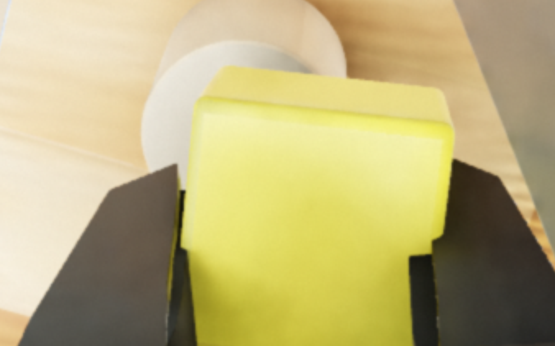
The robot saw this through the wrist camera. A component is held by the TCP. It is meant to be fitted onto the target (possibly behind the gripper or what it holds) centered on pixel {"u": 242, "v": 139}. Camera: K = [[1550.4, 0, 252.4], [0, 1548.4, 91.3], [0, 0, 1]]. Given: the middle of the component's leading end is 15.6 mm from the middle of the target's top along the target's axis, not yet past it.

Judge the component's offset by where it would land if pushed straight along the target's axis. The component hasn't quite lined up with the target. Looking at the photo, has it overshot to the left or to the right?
It has overshot to the right.
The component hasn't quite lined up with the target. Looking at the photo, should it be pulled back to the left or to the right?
It should be pulled back to the left.
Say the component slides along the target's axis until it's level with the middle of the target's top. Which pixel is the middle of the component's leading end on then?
(321, 144)
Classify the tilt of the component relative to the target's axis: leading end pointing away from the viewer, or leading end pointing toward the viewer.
away
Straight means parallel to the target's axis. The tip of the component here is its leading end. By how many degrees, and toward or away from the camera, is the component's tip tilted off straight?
10 degrees, away from the camera.
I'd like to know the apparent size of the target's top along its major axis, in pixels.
206 px
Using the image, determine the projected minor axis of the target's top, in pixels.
190 px
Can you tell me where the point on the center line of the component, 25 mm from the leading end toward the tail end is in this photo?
(311, 235)
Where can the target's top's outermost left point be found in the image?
(139, 127)
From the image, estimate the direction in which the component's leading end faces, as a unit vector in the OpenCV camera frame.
[0.08, -0.15, 0.98]
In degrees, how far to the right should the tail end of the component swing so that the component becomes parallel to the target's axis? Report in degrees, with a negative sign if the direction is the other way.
2
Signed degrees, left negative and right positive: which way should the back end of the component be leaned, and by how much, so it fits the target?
+2°
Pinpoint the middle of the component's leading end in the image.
(319, 187)
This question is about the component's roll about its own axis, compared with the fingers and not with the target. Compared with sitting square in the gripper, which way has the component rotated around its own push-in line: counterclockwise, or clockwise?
It has rotated clockwise, by 10 degrees.
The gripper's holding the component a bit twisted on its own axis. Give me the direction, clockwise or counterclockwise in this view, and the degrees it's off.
Clockwise, 10°
